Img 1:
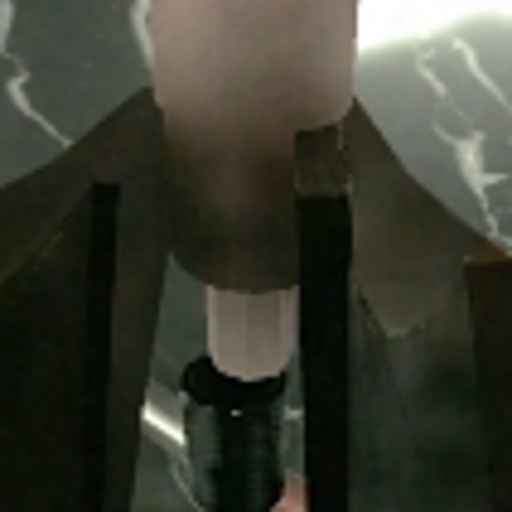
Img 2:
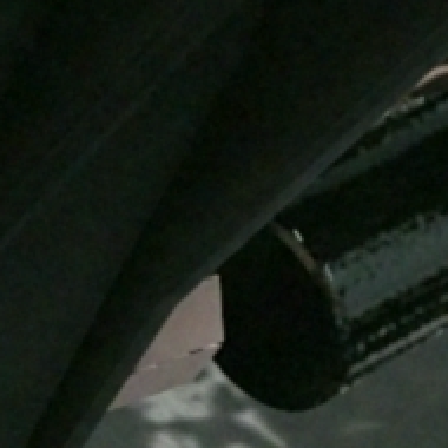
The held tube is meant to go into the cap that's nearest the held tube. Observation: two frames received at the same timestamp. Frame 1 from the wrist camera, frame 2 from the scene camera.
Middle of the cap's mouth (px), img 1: (234, 378)
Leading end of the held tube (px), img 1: (250, 350)
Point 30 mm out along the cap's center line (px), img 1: (233, 219)
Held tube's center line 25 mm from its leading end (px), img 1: (250, 230)
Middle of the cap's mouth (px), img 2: (259, 307)
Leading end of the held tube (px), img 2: (160, 298)
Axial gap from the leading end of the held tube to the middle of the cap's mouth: 8.0 mm
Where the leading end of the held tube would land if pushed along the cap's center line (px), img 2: (235, 258)
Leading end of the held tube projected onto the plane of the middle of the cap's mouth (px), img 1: (250, 390)
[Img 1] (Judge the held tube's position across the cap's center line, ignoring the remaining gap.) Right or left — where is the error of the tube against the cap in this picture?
Right
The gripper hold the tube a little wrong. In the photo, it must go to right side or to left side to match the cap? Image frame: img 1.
Left side
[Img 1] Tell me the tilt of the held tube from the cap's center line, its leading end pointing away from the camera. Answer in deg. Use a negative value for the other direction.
10
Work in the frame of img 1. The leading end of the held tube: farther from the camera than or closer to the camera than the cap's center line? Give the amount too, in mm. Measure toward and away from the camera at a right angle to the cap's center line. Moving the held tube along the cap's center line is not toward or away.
3.2 mm closer
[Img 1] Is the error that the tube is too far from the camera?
No
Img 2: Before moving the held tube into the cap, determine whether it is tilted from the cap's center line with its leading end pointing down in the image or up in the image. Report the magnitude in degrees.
7° down
